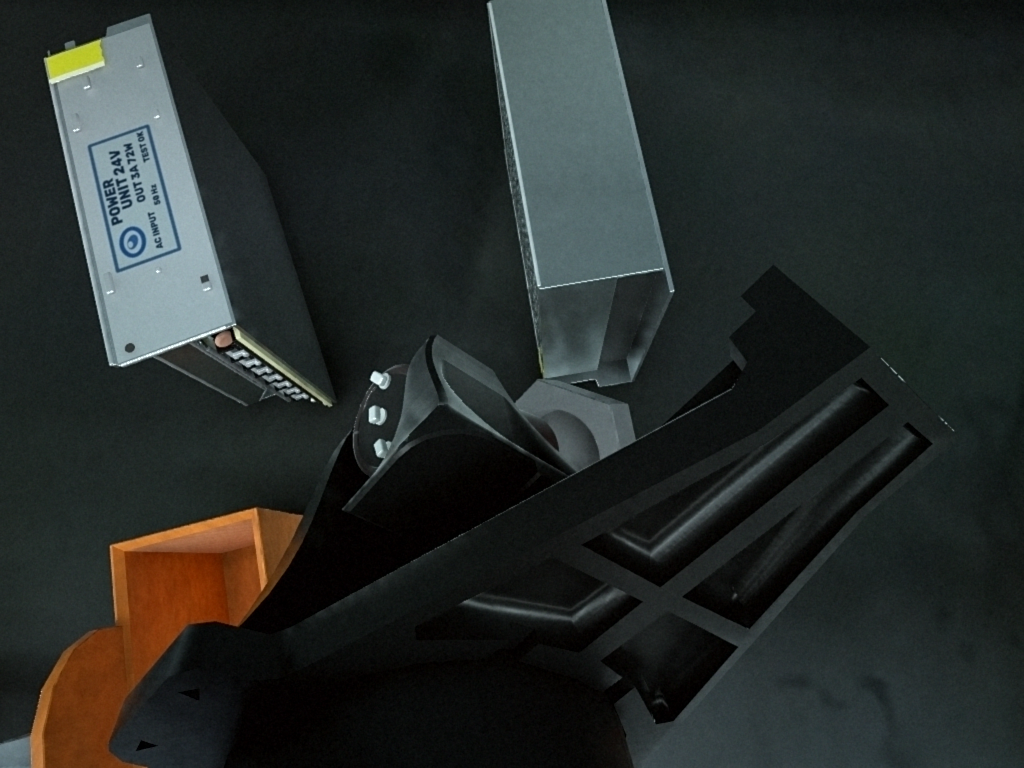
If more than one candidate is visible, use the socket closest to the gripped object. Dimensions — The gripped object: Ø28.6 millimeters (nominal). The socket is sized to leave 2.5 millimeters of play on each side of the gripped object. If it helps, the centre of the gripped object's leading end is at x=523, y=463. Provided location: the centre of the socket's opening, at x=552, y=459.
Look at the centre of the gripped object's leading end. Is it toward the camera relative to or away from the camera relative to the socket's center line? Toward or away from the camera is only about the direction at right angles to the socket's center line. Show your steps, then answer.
Leading end at x=523, y=463, socket at x=552, y=459
Gap along the axis ≈ 26.8 mm
Pushed straight in, it lands at x=561, y=456
Its miss has a component of 9.4 px toward the camera
Scale that way ≈ 2.73 px/mm
Offset = 9.4 / 2.73 = 3.4 mm
So: toward

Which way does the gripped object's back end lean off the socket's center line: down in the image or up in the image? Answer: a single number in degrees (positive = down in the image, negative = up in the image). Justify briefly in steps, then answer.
Leading end at x=523, y=463
50 mm back along its center line: x=386, y=419
If it were straight, that would be at x=418, y=480
The difference has a component of 68.0 px up in the image
At about 4.3 px/mm, that's 68.0 / 4.3 = 15.8 mm
Its back end leans asin(15.8 / 50) = 18° that way, so its leading end points down in the image
So: -18

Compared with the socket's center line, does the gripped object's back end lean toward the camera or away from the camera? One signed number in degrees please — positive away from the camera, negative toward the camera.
12

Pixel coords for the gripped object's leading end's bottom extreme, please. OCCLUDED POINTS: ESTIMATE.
x=521, y=511

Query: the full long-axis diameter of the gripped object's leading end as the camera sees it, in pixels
98 px

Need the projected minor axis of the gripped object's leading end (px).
70 px

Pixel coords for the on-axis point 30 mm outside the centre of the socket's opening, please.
x=507, y=467

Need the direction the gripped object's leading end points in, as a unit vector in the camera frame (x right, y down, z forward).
[0.67, 0.30, 0.68]

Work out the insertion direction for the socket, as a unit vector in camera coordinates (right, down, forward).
[0.49, 0.03, 0.87]

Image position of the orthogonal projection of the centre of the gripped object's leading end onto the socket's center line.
x=513, y=466
